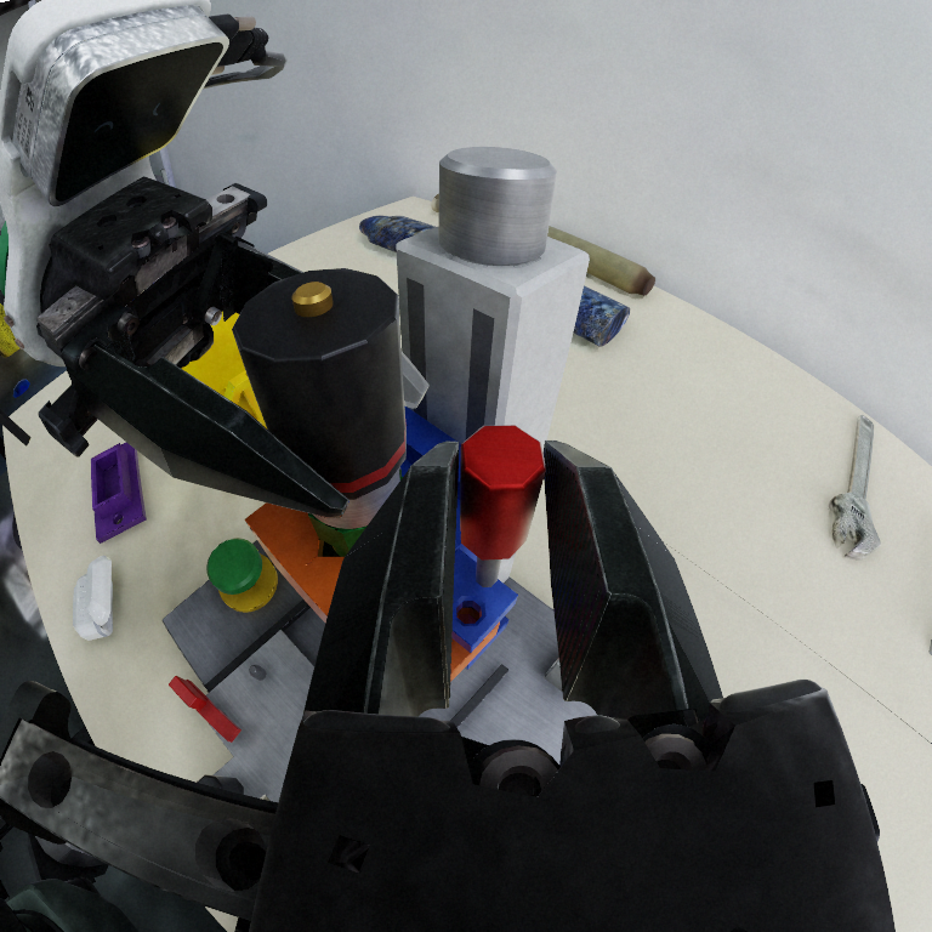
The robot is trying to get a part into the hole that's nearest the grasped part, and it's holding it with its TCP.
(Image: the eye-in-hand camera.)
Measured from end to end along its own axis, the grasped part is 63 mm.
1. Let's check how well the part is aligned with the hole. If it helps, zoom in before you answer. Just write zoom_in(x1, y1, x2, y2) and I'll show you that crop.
zoom_in(410, 510, 540, 640)
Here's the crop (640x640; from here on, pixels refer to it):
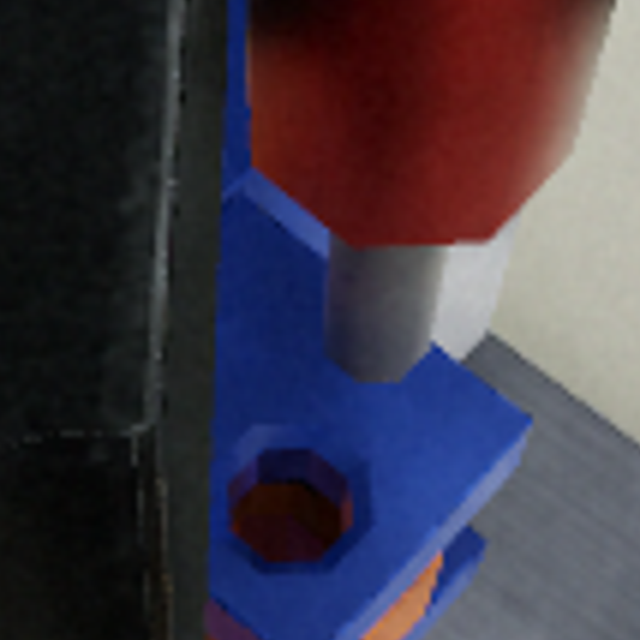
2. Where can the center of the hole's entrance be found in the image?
(290,498)
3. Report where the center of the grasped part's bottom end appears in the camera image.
(370,364)
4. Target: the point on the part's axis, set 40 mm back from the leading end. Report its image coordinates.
(417,37)
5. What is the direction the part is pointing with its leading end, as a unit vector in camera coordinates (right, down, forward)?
[-0.01, 0.59, 0.81]
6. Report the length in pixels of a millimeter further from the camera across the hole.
15.3
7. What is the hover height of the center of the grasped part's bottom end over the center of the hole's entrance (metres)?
0.0045 m
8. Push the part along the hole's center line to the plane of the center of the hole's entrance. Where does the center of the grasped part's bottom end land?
(365,393)
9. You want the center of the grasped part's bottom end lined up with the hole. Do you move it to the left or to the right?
Left
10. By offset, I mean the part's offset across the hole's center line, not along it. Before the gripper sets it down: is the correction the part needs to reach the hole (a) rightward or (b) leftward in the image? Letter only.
b
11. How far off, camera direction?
7.7 mm too far from the camera.
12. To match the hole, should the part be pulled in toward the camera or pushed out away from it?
Pulled in
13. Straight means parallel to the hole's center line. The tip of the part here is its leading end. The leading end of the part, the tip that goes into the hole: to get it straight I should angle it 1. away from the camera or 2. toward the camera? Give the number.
2
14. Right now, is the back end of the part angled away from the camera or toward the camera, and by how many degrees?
Toward the camera, 3 degrees
